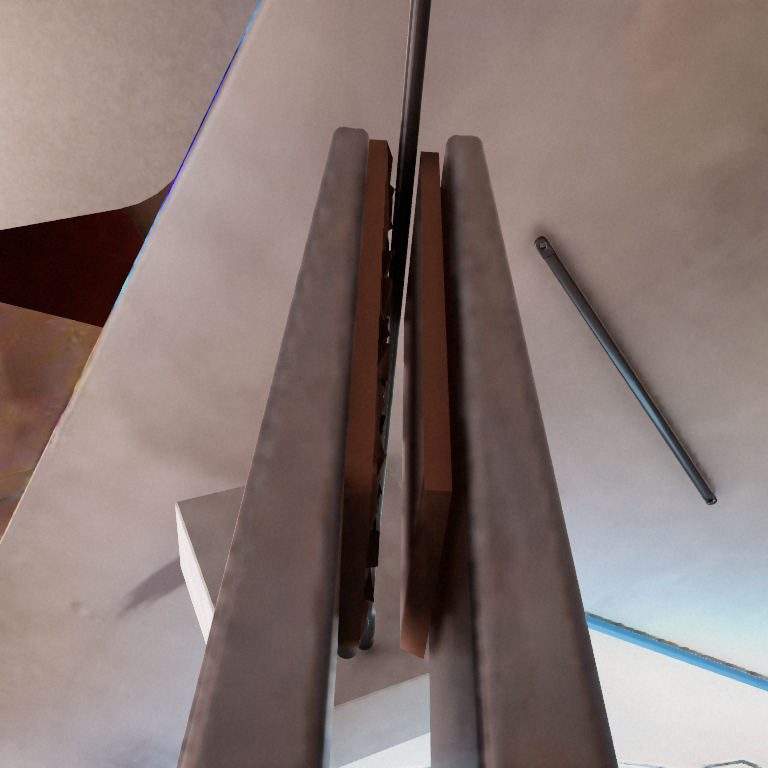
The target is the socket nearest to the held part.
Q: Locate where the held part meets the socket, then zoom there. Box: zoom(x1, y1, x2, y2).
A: zoom(330, 580, 430, 680)
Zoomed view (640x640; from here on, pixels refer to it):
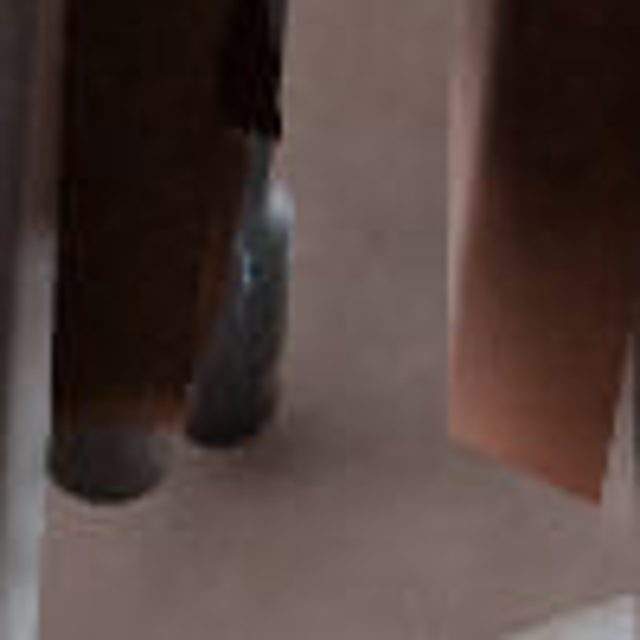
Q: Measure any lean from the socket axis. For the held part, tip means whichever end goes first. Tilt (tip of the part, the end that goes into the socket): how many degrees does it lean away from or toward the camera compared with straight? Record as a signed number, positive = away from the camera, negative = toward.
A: 10°
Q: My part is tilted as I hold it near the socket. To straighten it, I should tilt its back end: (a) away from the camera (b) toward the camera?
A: a
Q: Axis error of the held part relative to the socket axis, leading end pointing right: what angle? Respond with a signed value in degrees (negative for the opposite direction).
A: 1
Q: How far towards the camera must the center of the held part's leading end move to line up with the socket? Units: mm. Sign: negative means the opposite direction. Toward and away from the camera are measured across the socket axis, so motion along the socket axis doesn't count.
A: 1.5
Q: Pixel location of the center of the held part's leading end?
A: (217,413)
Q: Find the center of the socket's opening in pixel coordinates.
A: (106,442)
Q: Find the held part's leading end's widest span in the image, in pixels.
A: 114
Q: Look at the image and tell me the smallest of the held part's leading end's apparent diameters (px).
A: 105
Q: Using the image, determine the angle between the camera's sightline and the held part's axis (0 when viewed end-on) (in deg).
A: 26
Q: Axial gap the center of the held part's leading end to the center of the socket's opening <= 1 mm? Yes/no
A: Yes
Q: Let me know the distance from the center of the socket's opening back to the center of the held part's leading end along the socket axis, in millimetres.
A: 0.0
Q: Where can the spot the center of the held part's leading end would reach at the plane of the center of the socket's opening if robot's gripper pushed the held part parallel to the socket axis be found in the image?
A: (217,413)
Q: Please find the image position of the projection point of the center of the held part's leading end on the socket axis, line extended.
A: (106,442)
